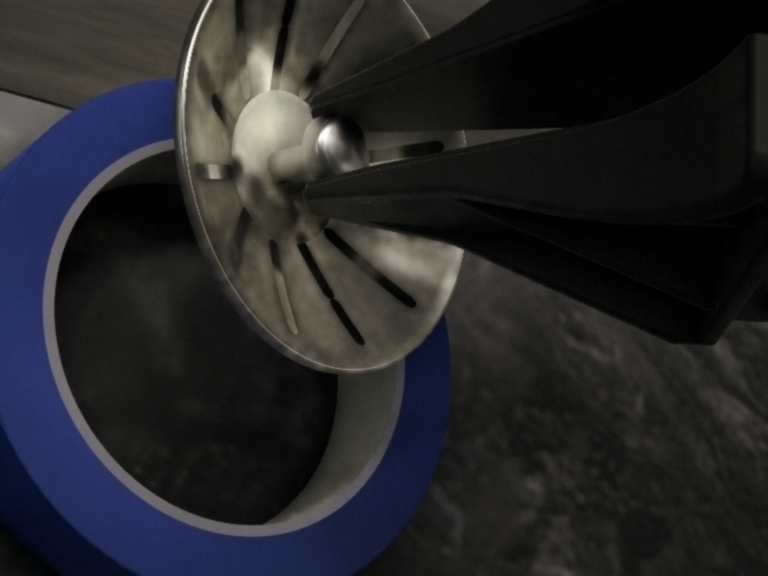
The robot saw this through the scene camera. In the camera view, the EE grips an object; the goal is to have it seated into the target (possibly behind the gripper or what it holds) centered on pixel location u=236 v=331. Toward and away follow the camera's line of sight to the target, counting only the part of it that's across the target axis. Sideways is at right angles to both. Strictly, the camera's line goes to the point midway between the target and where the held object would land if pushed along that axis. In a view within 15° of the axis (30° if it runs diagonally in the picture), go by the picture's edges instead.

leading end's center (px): [277, 169]
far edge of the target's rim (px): [369, 254]
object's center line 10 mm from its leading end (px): [315, 161]
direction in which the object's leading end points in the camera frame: [-0.77, 0.11, 0.62]
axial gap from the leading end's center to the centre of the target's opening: 14 mm
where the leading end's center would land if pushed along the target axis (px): [242, 190]
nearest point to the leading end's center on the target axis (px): [273, 313]
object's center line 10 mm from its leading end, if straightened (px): [305, 152]
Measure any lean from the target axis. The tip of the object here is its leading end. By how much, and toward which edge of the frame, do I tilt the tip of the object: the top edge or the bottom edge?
14° toward the bottom edge
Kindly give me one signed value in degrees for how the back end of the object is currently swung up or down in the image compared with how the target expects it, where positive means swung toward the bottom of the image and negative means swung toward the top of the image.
+14°
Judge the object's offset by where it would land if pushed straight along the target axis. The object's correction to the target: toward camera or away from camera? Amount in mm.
Toward camera, 18 mm.
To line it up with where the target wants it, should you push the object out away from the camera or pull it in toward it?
Pull in
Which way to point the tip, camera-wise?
Away from the camera.
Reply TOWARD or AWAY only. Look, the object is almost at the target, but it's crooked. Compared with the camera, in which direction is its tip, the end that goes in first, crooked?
TOWARD
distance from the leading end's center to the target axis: 30 mm
